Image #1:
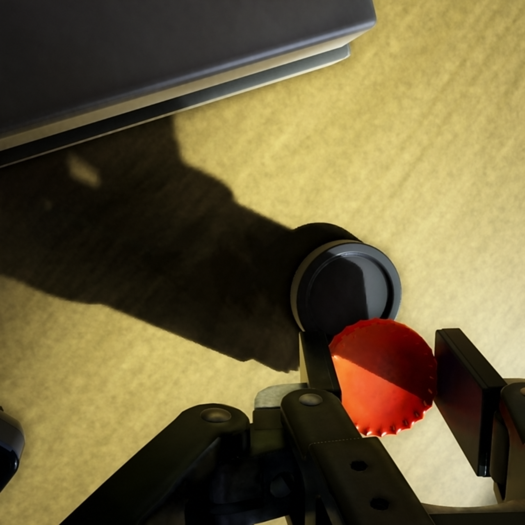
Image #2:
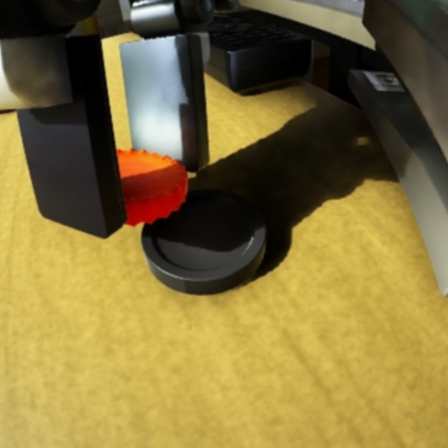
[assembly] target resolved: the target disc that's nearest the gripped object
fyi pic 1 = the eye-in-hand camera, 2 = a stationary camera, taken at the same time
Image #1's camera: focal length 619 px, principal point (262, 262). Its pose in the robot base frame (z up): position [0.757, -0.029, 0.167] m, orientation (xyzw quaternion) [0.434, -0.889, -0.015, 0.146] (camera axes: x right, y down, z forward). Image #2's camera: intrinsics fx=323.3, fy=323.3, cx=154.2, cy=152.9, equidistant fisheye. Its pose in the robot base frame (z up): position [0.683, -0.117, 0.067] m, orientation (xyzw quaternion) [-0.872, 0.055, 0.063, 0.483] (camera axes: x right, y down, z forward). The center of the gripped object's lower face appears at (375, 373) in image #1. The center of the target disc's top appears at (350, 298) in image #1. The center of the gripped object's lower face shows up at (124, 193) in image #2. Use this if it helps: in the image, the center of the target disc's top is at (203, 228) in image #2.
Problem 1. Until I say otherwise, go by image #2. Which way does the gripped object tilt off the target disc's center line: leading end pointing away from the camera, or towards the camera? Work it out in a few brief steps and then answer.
If it were straight, the gripped object would be seen about 53° from end-on
It's seen about 61° from end-on
Its rear end leans 61 - 53 = 8° away from the camera, so its leading end points towards the camera
So: Towards

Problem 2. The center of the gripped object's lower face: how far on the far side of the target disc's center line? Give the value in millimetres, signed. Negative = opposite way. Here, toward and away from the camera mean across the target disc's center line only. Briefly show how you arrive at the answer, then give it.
Image #2: leading end at (124, 193), target disc at (203, 228)
Image #1: leading end at (375, 373), target disc at (350, 298)
Let g be the gap along the axis, d the offset away from image #2's camera, and s the offset to the right in image #2
s ≈ -17.8 mm
In image #2 it looks 10.7 mm out along the axis: 0.69 g + 0.71 d + 0.11 s = 10.7
In image #1 it looks 14.9 mm across the axis (down is positive): 0.94 d - 0.33 s = 14.9
Solving: g = 8.5 mm, d = 9.6 mm
So: 9.6

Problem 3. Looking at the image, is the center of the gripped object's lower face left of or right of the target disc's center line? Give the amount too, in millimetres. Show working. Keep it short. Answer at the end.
Leading end at (124, 193), target disc at (203, 228)
Gap along the axis ≈ 8.5 mm
Pushed straight on, it lands at (131, 216)
Its miss has a component of 68.0 px left
Scale that way ≈ 3.82 px/mm
Offset = 68.0 / 3.82 = 17.8 mm
So: 17.8 mm left

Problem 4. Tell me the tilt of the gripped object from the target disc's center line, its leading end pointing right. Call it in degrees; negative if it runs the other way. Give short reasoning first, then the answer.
Leading end at (124, 193)
10 mm back along its center line: (122, 157)
If it were straight, that would be at (115, 161)
The difference has a component of 7.1 px right
At about 4.08 px/mm, that's 7.1 / 4.08 = 1.7 mm
Its rear end leans asin(1.7 / 10) = 10° that way, so its leading end points left
So: -10
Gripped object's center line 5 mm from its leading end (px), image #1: (379, 379)
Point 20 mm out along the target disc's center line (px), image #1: (381, 315)
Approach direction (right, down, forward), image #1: [-0.25, -0.15, 0.96]
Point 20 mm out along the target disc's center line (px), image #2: (196, 163)
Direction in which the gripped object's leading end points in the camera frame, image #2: [0.01, 0.93, 0.38]
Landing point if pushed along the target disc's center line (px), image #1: (363, 364)

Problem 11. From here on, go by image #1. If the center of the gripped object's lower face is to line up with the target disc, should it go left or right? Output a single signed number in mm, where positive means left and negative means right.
4.5

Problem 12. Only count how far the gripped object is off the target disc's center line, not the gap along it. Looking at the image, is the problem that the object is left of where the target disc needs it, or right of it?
It's right of it.
